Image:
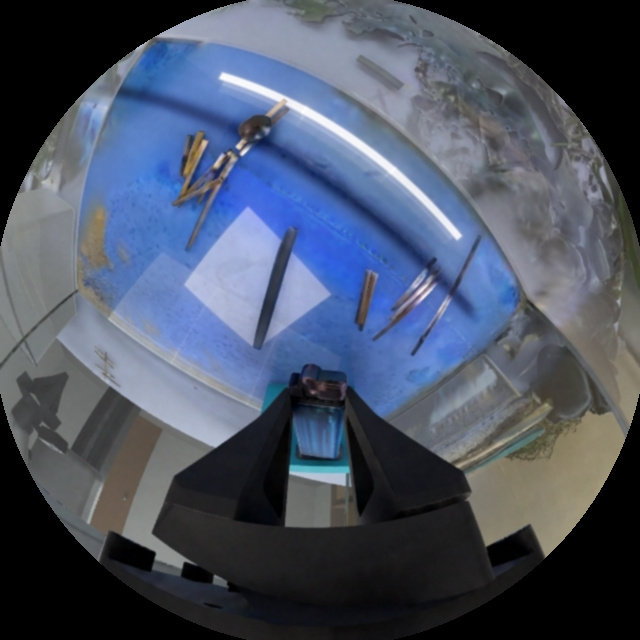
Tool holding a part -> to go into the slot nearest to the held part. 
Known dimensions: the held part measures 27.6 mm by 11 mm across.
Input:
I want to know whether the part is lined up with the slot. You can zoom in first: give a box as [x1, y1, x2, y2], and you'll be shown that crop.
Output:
[250, 330, 400, 480]
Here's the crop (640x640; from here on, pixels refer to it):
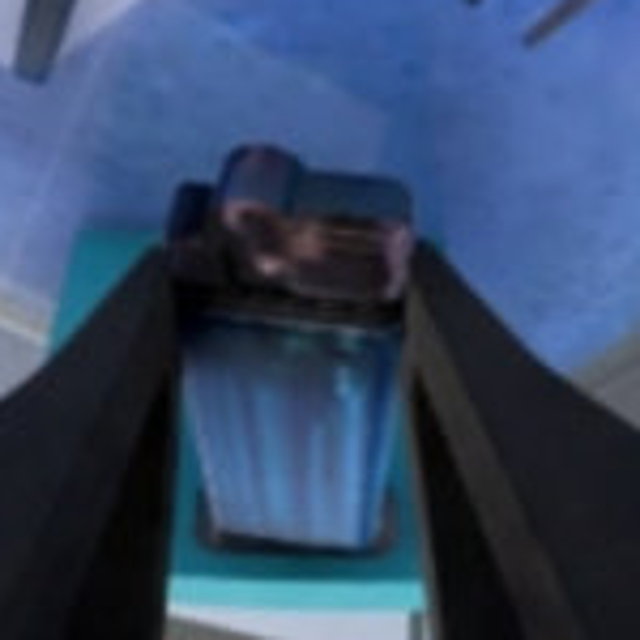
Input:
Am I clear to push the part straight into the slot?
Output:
No. Twist the part 7° counterclockwise, as seen from its tail end. Then guide it straight in.
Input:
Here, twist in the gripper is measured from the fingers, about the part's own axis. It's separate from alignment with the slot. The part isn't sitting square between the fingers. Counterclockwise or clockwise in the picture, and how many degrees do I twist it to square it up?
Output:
Counterclockwise, 10°
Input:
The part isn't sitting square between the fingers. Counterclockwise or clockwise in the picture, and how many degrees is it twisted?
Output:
Clockwise, 10°
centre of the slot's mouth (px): [296, 518]
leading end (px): [295, 517]
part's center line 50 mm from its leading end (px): [292, 367]
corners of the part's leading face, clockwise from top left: [223, 480], [377, 500], [370, 553], [211, 531]
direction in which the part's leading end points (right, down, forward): [0.01, 0.83, 0.55]
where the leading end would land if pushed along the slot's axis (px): [295, 520]
